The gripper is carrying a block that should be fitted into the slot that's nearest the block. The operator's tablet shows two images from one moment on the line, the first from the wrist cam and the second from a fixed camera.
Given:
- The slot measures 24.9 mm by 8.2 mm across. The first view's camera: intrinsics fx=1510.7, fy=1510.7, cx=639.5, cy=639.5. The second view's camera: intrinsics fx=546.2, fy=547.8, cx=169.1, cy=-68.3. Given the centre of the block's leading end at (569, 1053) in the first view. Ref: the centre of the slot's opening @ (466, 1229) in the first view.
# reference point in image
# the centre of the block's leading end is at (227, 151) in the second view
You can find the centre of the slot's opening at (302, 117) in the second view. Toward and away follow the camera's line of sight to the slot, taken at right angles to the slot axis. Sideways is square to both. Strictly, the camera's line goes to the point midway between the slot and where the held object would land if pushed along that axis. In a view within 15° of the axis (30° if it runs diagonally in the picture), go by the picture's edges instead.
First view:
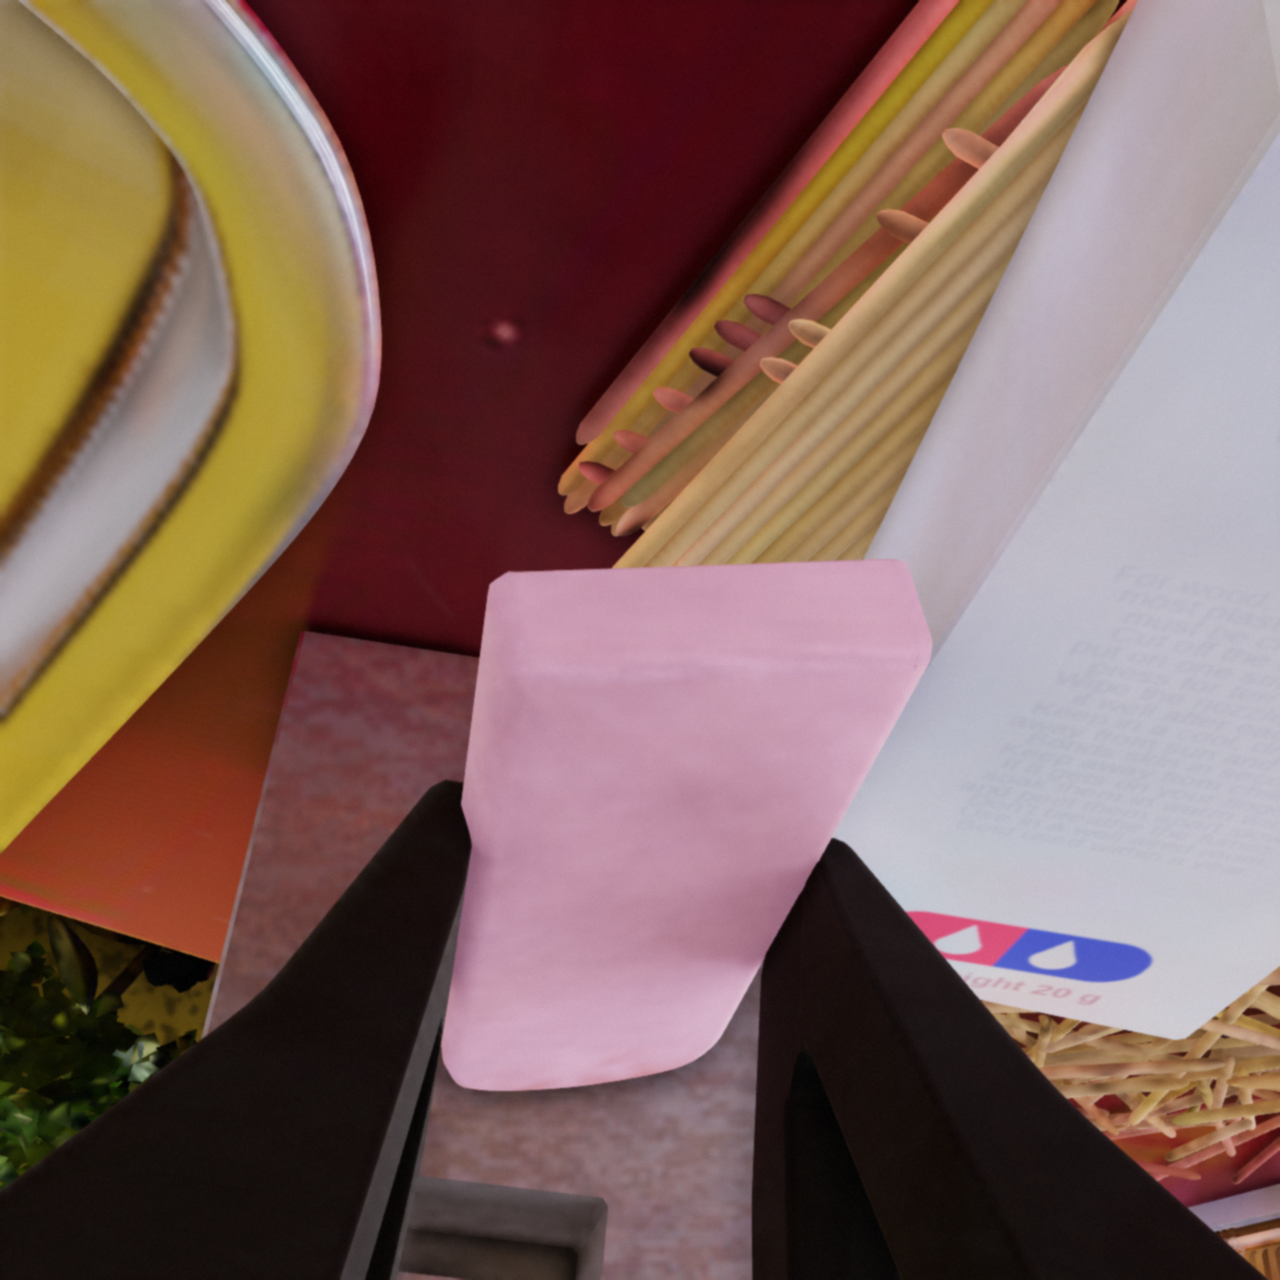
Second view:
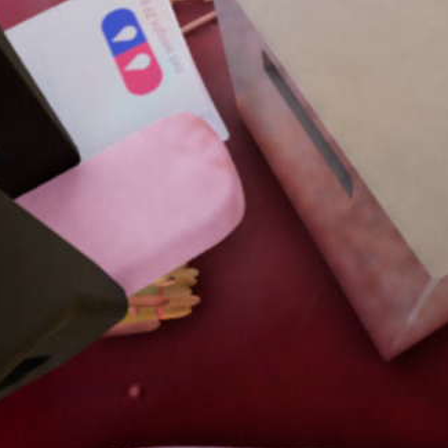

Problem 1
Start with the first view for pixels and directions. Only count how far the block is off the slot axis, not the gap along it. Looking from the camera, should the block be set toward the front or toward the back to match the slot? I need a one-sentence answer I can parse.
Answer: It should be set toward the front.
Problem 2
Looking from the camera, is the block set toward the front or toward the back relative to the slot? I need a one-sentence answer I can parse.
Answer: It is set toward the back.
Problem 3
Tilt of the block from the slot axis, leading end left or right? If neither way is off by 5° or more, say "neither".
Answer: neither
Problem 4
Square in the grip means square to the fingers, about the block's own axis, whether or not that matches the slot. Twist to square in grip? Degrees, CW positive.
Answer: +14°
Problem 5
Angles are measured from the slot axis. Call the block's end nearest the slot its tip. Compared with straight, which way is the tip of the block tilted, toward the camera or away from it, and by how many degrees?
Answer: Toward the camera, 2°
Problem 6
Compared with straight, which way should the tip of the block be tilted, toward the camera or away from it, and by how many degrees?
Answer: Away from the camera, 2°
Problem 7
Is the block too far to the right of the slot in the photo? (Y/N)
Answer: Y
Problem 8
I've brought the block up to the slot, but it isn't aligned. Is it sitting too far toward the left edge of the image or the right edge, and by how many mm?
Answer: The right edge, 3.3 mm
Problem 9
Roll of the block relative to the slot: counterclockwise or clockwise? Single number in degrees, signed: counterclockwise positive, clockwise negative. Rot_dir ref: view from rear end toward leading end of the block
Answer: +14
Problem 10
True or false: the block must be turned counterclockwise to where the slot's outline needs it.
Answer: False
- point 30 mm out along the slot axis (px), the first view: (495, 1137)
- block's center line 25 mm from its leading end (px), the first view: (609, 935)
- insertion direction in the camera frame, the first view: [-0.16, 0.54, 0.82]
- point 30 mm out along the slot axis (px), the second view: (131, 211)
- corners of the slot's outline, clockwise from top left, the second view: (260, 45), (353, 180), (351, 200), (264, 69)
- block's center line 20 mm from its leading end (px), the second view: (128, 208)
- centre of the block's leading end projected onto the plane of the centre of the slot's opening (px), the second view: (284, 120)
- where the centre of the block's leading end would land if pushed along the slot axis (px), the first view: (553, 1093)
